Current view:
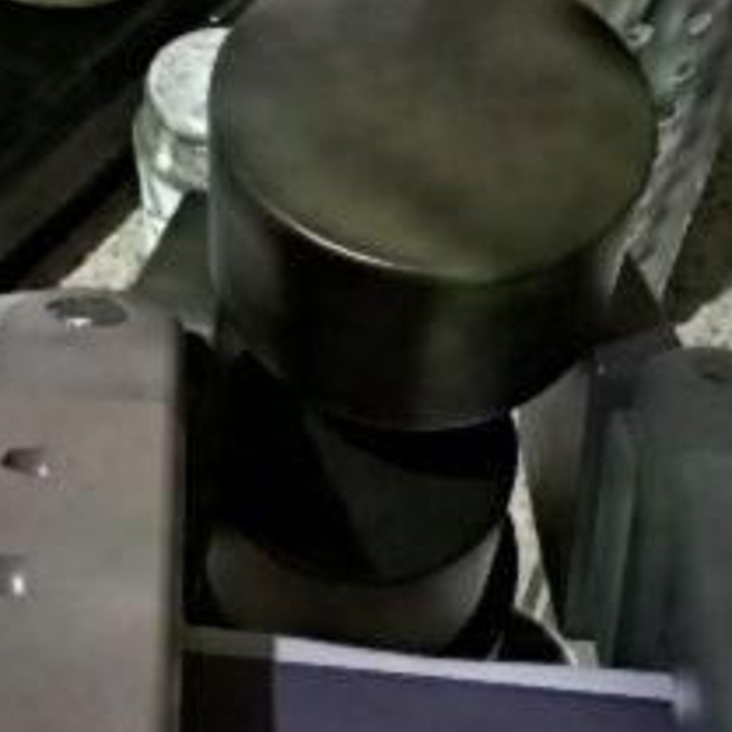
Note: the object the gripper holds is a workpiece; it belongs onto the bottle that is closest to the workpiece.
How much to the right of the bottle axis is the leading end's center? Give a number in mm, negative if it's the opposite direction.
+1.5
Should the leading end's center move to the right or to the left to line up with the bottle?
Left
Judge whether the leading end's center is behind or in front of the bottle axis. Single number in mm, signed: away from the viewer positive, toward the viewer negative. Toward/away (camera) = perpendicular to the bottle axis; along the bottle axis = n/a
+8.4
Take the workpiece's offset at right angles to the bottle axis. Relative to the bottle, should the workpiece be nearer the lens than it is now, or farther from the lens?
Nearer
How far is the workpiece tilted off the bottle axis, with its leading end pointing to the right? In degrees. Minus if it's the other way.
0
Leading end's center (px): [408, 263]
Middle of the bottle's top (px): [362, 432]
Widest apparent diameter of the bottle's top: 318 px
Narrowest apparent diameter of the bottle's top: 275 px
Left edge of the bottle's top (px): [205, 407]
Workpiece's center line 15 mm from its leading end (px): [428, 132]
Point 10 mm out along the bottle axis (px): [373, 359]
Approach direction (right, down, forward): [-0.08, 0.70, 0.71]
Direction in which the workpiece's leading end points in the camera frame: [-0.08, 0.68, 0.73]
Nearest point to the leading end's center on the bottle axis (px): [374, 350]
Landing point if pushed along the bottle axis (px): [394, 347]
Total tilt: 1°
